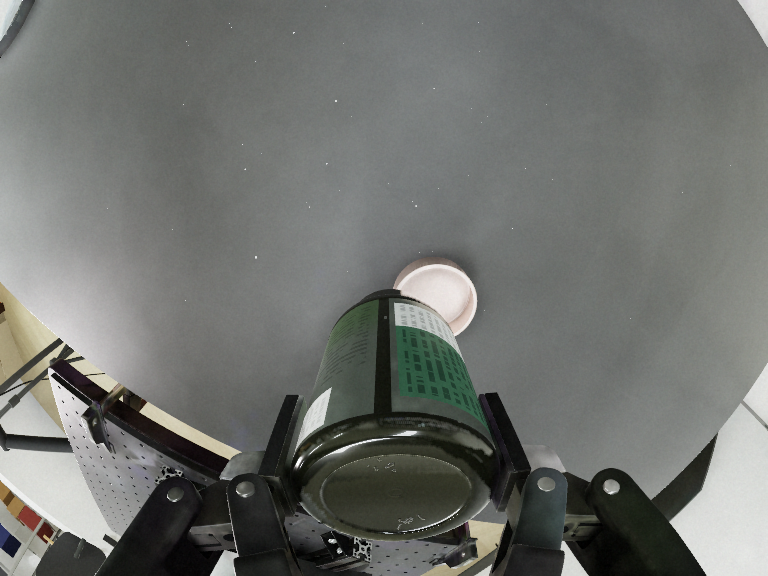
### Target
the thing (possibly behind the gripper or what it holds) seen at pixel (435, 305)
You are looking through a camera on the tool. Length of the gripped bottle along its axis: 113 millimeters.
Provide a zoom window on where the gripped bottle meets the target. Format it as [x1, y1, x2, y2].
[270, 170, 610, 510]
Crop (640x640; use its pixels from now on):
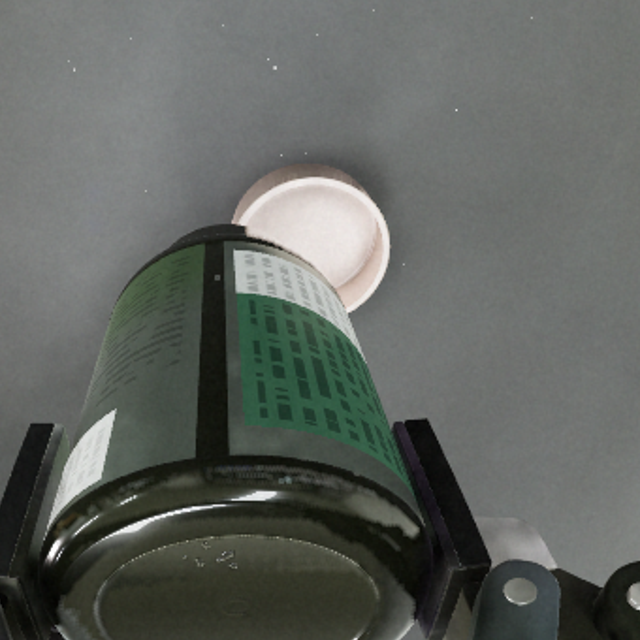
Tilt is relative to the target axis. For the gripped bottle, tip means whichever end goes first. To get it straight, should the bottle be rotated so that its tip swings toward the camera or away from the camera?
Toward the camera
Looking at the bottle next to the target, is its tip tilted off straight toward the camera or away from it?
Its tip is tilted off away from the camera.
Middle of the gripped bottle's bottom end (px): [227, 297]
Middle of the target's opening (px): [311, 255]
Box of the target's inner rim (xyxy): [237, 184, 383, 319]
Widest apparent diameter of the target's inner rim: 147 px
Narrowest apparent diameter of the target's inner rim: 131 px
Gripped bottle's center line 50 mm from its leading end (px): [230, 394]
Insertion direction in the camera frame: [0.01, -0.37, 0.93]
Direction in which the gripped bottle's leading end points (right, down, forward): [0.00, -0.35, 0.94]
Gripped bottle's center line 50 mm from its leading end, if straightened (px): [228, 399]
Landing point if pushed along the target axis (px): [227, 269]
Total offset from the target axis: 28.3 mm
